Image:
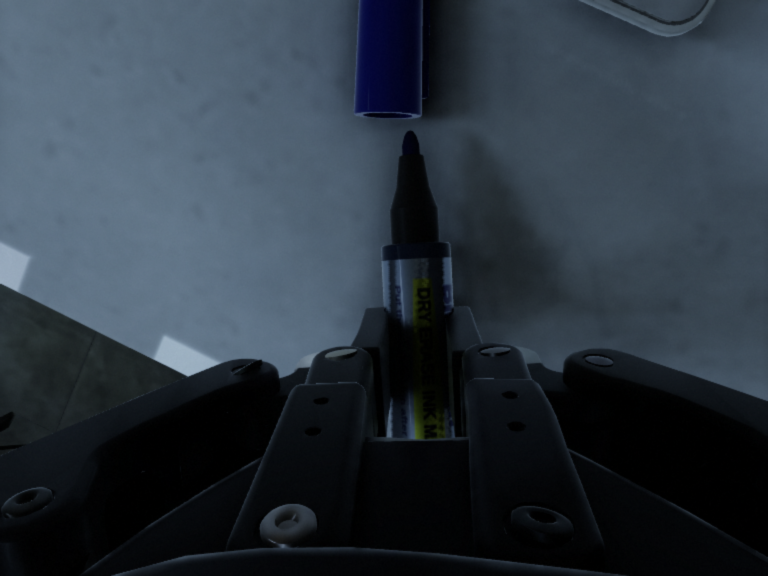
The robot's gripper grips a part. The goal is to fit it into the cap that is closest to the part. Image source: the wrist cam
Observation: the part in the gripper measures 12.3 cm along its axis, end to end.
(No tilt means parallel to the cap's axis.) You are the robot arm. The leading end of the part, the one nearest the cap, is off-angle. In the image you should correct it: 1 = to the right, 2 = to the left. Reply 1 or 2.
1

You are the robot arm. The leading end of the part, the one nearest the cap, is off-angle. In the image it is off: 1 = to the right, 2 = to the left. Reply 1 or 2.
2

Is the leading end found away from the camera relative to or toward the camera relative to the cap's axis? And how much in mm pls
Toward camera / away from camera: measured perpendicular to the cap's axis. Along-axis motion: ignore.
Hard to tell from this view: somewhere between 15 mm toward and 4 mm toward. A closer look or another angle would help.

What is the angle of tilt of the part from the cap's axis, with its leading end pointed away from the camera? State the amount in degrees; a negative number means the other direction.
10

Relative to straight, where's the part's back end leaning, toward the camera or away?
It's leaning toward the camera.

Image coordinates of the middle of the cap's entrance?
(387, 115)

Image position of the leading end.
(409, 130)

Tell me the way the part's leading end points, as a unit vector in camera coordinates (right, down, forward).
[-0.05, -1.00, -0.02]

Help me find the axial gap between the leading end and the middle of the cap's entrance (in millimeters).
4 mm

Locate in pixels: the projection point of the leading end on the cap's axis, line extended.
(387, 131)
